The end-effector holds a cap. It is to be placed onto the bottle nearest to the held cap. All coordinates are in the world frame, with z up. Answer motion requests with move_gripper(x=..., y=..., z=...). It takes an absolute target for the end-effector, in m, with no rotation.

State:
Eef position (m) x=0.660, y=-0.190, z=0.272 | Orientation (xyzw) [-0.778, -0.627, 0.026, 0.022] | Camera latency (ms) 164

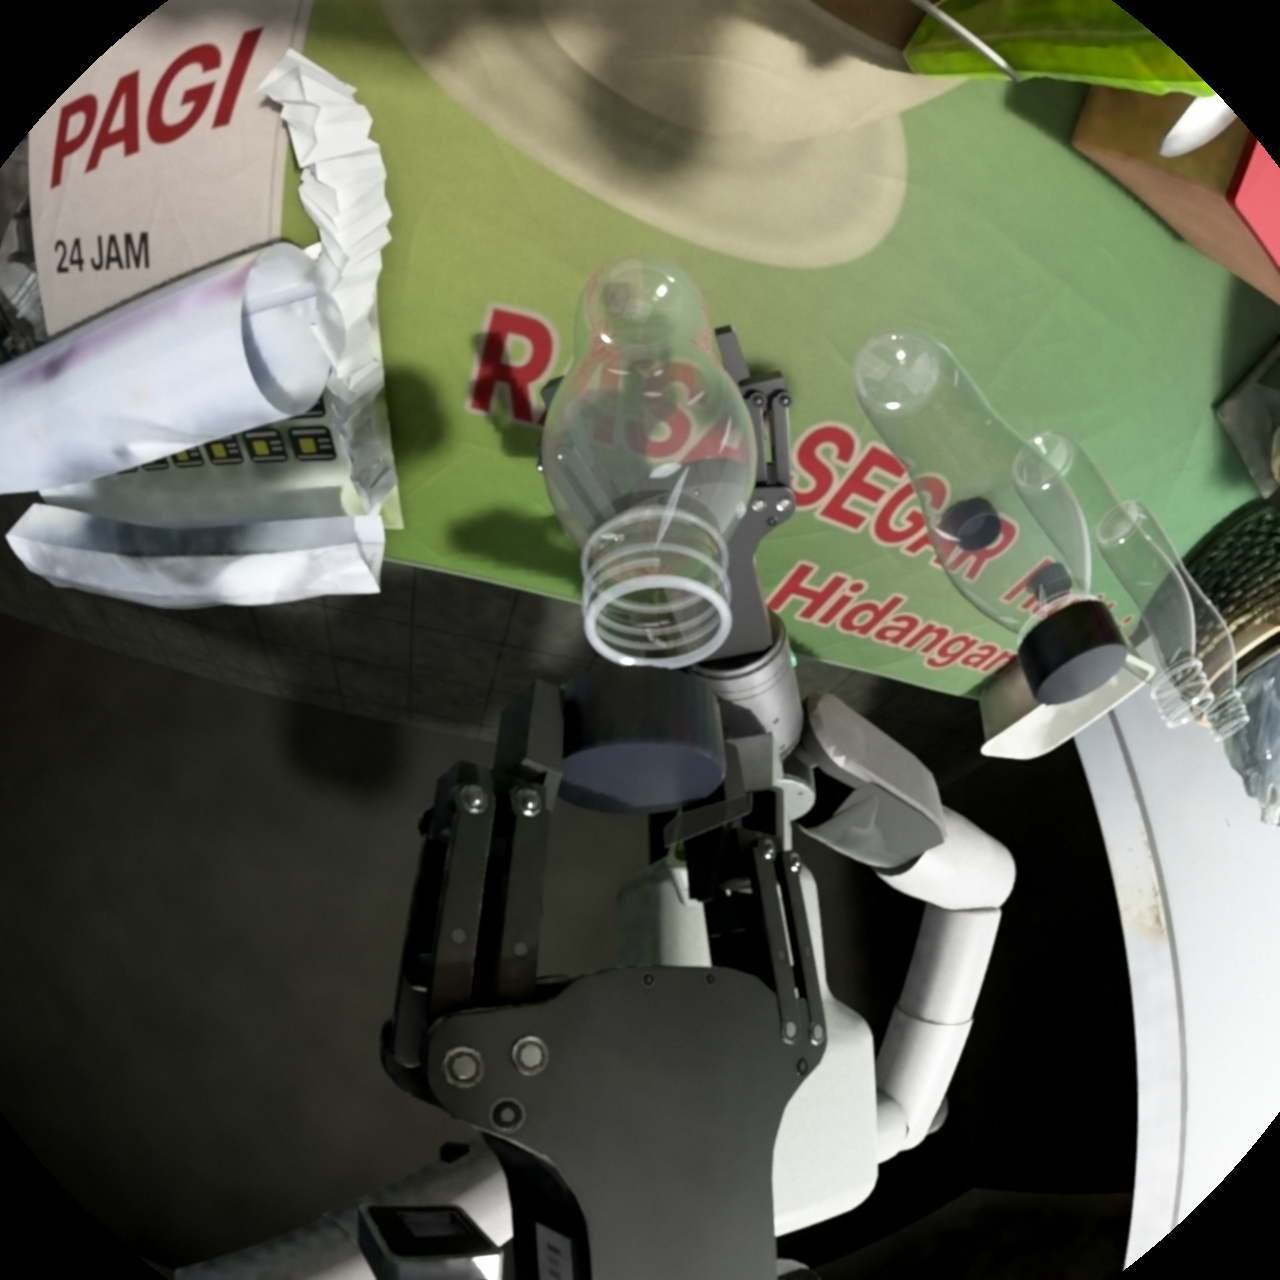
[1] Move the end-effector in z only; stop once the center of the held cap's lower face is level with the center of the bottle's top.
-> move_gripper(x=0.660, y=-0.190, z=0.259)
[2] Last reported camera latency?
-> 164 ms
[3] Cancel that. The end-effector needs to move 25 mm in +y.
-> move_gripper(x=0.660, y=-0.165, z=0.272)
